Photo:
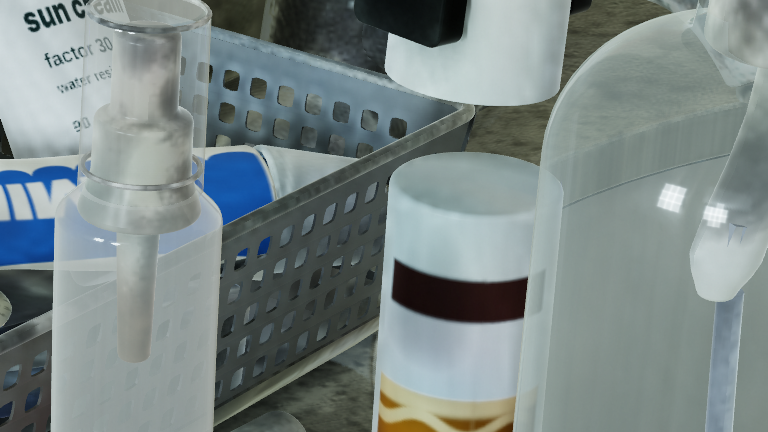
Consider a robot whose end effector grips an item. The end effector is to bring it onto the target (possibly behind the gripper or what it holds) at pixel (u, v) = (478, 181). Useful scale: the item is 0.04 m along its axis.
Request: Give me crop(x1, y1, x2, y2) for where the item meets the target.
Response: crop(270, 0, 650, 380)
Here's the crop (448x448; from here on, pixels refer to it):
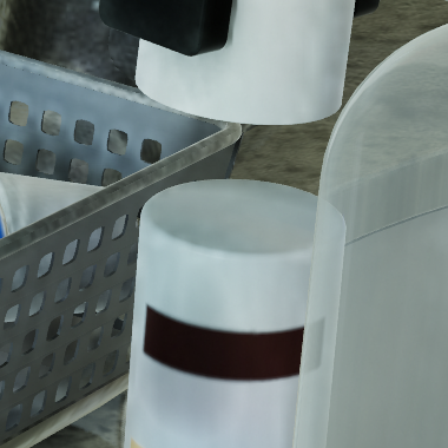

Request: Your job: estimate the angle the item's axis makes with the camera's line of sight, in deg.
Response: 73.0°

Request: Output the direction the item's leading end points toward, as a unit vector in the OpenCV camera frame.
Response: [-0.11, 0.93, 0.34]

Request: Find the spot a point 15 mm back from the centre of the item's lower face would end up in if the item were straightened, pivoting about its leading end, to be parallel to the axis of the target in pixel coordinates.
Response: [245, 4]

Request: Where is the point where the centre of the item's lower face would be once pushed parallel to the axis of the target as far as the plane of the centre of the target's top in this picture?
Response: [228, 211]

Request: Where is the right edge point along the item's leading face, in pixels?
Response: [343, 104]

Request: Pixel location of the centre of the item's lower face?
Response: [238, 91]

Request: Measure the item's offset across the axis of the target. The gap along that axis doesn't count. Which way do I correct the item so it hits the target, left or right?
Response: right

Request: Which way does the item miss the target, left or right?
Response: left

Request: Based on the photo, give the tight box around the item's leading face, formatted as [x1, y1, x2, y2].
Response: [135, 58, 341, 125]

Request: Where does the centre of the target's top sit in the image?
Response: [245, 214]

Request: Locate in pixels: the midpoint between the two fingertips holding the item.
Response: [241, 25]

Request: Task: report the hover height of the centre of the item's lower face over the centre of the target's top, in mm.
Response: 21.3 mm

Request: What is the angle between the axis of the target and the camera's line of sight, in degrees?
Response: 68.6°

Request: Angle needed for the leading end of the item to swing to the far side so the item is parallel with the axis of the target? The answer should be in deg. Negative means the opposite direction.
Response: +2.3

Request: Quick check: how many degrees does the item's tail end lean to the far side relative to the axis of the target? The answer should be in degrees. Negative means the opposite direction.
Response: +2.3

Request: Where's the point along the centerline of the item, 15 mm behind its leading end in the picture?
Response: [249, 3]
